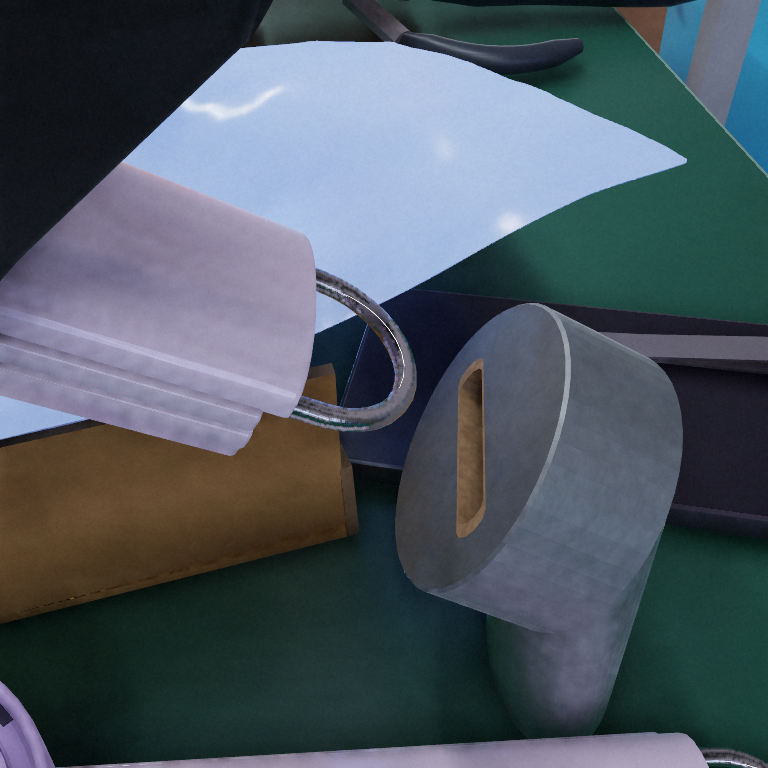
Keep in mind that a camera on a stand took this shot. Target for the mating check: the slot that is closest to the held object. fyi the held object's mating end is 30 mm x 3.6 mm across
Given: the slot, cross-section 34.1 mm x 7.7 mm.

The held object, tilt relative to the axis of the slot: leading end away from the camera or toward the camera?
Away
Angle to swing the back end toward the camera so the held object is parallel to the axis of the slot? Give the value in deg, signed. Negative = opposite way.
-7
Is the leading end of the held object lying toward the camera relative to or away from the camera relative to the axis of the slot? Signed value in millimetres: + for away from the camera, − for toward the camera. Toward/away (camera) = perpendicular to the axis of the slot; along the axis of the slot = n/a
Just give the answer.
-12.1
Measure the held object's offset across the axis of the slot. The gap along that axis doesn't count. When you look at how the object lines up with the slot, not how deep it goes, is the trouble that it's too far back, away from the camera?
No
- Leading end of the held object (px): (414, 374)
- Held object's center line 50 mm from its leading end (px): (106, 271)
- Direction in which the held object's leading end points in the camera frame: [0.86, 0.28, 0.42]
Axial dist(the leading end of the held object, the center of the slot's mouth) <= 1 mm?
No
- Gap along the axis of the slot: 19.6 mm
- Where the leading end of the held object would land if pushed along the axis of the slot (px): (514, 419)
